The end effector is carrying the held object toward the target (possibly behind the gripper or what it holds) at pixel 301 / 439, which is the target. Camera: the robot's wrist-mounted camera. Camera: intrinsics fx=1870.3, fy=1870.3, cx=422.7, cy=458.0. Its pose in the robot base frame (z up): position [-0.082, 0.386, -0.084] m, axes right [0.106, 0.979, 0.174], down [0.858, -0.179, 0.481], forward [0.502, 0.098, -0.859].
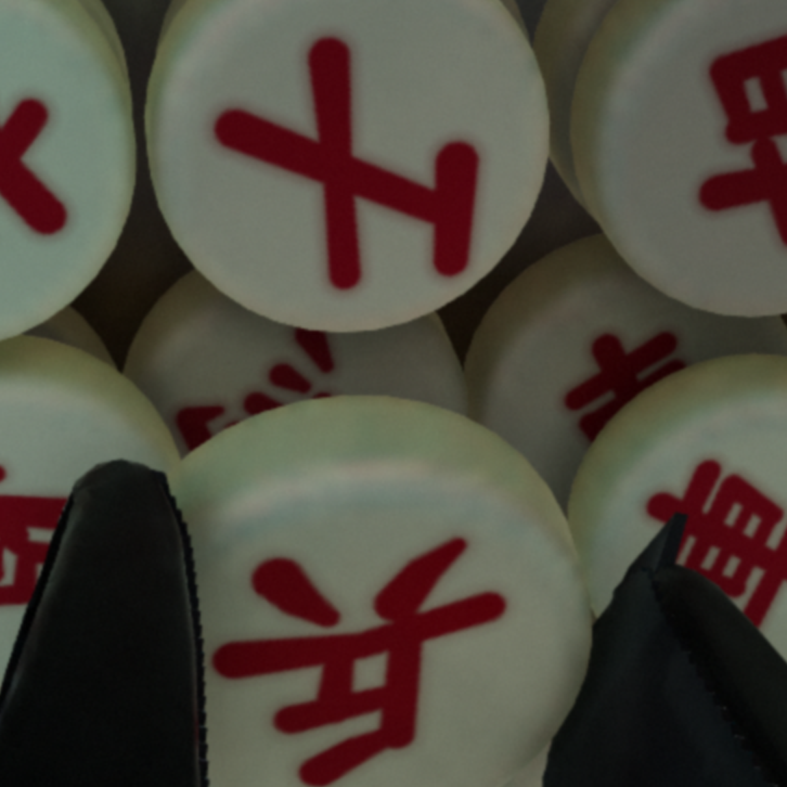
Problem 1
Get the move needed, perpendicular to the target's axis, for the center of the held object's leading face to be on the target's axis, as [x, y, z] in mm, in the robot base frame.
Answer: [8.2, 0.1, 0.0]

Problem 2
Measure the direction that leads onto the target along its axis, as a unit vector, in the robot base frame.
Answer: [0.00, 0.00, -1.00]

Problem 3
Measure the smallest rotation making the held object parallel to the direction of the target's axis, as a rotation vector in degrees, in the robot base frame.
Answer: [-3, -3, 0]

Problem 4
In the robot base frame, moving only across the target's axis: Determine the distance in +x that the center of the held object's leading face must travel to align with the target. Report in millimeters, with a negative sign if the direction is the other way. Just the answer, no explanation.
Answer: 8

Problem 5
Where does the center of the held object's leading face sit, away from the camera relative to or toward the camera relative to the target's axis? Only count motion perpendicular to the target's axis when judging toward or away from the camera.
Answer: toward

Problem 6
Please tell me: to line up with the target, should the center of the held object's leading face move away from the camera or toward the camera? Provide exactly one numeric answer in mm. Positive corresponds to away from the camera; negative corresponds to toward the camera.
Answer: 8

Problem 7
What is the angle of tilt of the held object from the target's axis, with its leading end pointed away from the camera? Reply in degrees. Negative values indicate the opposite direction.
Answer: -3

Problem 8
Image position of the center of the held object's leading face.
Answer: [345, 575]

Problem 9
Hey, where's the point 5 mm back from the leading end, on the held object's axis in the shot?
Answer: [353, 628]

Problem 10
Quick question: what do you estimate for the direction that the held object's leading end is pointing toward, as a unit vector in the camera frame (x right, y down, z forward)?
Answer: [-0.12, -0.54, 0.83]

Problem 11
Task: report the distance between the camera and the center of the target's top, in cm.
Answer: 14.2 cm

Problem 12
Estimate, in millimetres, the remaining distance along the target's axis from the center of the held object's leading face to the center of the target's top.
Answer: 32 mm

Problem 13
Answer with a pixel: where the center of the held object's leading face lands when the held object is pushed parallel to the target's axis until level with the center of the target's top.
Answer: [285, 342]
